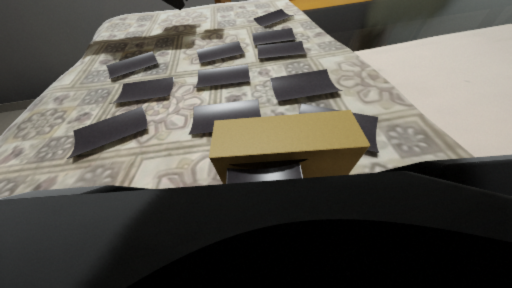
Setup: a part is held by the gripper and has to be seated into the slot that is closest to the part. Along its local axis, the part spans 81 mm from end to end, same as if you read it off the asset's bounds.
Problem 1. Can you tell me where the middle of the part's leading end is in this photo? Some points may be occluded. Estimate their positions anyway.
(263, 167)
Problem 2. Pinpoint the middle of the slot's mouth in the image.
(268, 165)
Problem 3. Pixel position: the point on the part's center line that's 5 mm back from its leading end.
(263, 174)
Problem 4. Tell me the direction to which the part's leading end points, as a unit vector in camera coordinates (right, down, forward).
[-0.05, -0.86, 0.50]
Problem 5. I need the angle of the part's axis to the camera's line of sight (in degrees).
68
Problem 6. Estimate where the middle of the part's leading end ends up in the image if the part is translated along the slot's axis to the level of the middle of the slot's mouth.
(263, 165)
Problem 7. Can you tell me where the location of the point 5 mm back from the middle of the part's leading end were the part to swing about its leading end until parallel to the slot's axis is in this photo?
(263, 173)
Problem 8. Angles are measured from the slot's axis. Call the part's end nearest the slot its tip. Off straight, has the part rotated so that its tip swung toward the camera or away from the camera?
Toward the camera
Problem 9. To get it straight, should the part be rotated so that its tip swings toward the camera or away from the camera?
Away from the camera
